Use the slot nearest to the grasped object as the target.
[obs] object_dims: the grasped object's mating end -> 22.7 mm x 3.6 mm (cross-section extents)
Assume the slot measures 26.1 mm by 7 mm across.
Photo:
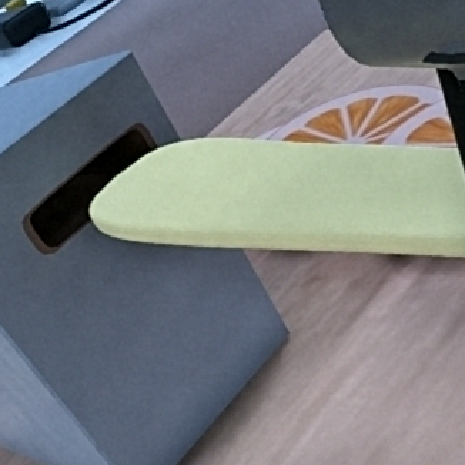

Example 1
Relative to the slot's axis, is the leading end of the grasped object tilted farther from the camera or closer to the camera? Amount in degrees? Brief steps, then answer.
Leading end at (117, 184)
50 mm back along its center line: (379, 189)
If it were straight, that would be at (366, 165)
The difference has a component of 13.5 px farther from the camera
At about 5.66 px/mm, that's 13.5 / 5.66 = 2.4 mm
Its back end leans asin(2.4 / 50) = 3° that way, so its leading end points closer to the camera
So: 3° closer
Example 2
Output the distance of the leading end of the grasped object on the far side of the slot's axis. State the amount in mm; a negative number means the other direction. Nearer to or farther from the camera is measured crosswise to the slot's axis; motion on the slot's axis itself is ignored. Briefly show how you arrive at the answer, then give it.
Leading end at (117, 184), slot at (94, 186)
Gap along the axis ≈ 6.9 mm
Pushed straight in, it lands at (94, 186)
Its miss has a component of 0.5 px closer to the camera
Scale that way ≈ 5.34 px/mm
Offset = 0.5 / 5.34 = 0.1 mm
So: -0.1
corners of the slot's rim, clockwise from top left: (24, 217), (136, 123), (157, 159), (50, 253)
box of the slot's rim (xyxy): [24, 123, 157, 253]
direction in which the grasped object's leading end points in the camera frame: [-0.72, -0.16, 0.67]
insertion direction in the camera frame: [-0.69, -0.12, 0.72]
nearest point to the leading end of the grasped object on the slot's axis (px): (118, 184)
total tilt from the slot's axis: 4°
